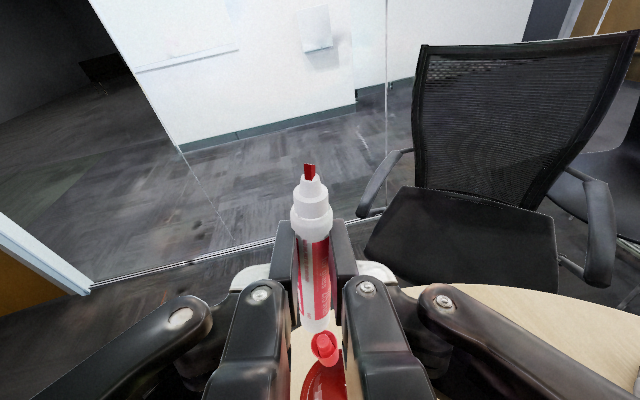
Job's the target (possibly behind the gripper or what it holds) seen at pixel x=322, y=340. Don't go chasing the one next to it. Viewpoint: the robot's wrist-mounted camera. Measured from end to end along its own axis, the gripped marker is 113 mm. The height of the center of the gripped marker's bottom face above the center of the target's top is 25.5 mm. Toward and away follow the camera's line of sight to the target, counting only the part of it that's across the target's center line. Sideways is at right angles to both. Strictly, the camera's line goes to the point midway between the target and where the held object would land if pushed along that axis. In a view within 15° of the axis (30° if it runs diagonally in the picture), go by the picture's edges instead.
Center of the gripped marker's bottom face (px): x=315, y=318
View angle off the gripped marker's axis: 25°
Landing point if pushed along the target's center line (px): x=322, y=336
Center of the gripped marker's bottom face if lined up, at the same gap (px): x=315, y=323
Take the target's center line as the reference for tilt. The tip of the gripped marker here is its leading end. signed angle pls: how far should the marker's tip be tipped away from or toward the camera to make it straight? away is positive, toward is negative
-4°
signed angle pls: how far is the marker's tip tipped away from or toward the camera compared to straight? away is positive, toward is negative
+4°
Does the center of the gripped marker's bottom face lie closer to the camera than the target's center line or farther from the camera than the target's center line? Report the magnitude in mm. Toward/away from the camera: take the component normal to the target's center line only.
Farther, 2.8 mm
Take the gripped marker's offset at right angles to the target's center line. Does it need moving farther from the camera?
No.
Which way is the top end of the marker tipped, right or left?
It's tipped right.
